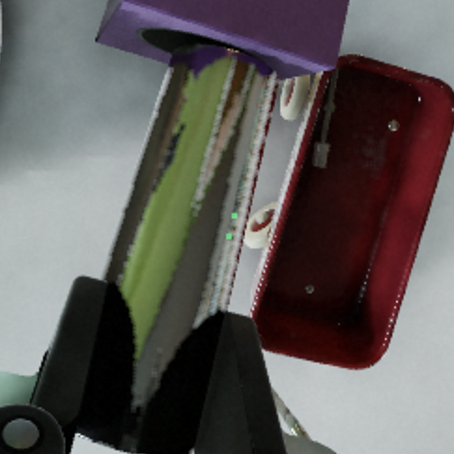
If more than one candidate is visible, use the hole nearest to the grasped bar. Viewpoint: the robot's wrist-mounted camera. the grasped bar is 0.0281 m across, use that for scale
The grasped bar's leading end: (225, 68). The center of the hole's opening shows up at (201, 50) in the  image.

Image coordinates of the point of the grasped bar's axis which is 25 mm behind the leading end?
(199, 165)
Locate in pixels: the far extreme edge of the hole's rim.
(199, 61)
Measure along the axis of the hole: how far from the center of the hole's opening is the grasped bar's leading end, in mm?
3 mm
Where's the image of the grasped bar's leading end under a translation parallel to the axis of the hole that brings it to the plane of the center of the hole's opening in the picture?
(228, 55)
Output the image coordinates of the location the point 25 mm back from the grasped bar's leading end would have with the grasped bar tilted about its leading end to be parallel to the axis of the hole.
(200, 167)
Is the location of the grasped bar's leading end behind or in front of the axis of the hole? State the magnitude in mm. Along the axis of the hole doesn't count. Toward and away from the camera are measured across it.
Can't tell exactly from this view: somewhere between 5 mm in front and 5 mm behind. I'd look again from closer, or from another side.
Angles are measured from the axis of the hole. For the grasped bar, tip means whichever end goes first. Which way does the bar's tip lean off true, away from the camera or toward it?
Away
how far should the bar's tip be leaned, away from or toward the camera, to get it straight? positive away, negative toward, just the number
-9.7°
